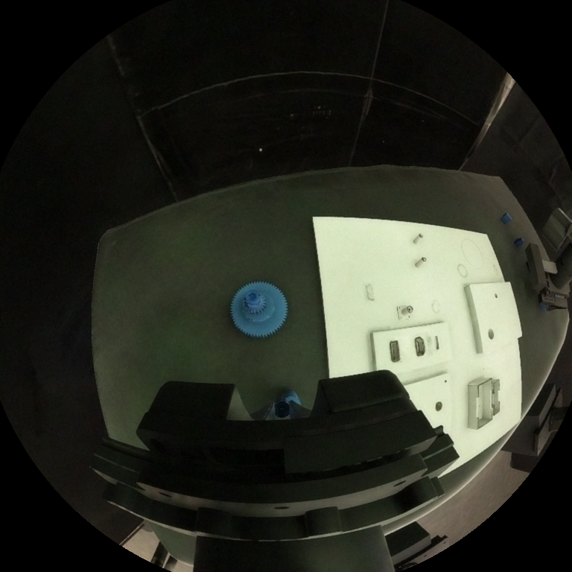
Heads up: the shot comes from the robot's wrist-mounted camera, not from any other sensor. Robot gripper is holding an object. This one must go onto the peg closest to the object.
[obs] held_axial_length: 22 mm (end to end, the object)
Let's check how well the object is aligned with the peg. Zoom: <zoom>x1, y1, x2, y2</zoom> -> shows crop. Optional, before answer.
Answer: <zoom>240, 350, 340, 450</zoom>
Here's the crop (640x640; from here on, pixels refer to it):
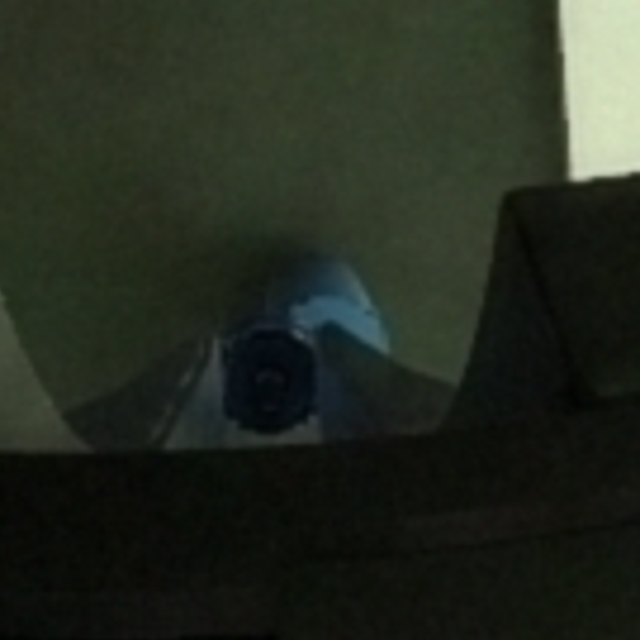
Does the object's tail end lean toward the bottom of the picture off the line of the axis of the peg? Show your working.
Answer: Leading end at (269, 364)
20 mm back along its center line: (269, 390)
If it were straight, that would be at (270, 398)
The difference has a component of 8.0 px toward the top of the picture
At about 8.29 px/mm, that's 8.0 / 8.29 = 1.0 mm
Its tail end leans asin(1.0 / 20) = 3° that way, so its leading end points toward the bottom of the picture
So: no
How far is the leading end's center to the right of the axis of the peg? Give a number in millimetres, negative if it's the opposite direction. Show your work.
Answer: Leading end at (269, 364), peg at (328, 354)
Gap along the axis ≈ 4.7 mm
Pushed straight on, it lands at (268, 358)
Its miss has a component of 59.3 px to the left
Scale that way ≈ 7.73 px/mm
Offset = 59.3 / 7.73 = 7.7 mm
So: -7.7
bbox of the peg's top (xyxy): [266, 296, 389, 410]
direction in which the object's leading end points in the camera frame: [-0.02, 0.41, 0.91]
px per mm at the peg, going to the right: 7.7
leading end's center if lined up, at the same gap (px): (330, 360)
